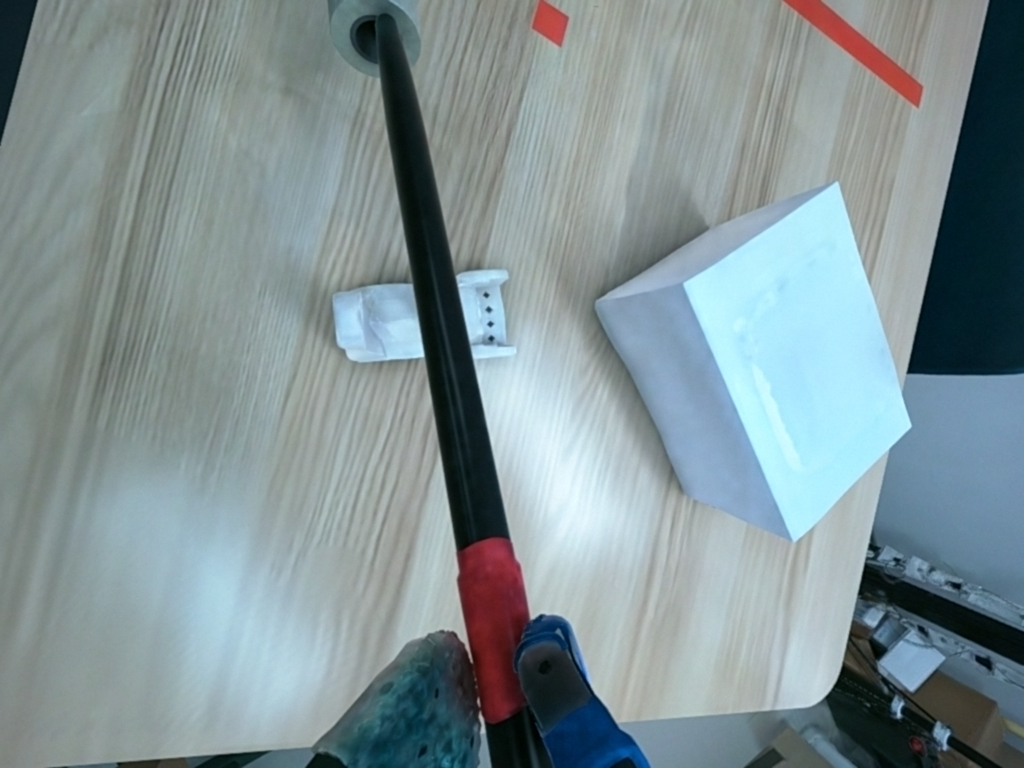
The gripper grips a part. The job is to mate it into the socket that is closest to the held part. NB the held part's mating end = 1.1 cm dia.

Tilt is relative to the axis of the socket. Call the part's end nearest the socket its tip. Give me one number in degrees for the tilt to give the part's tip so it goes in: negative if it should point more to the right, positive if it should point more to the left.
-3°
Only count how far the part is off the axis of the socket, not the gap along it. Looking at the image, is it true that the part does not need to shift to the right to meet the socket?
Yes
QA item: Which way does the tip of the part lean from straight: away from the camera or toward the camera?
The tip leans 13° away from the camera.
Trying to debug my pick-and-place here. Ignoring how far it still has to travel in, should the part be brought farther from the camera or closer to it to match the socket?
Farther
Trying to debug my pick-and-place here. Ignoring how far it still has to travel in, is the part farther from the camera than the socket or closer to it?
Closer
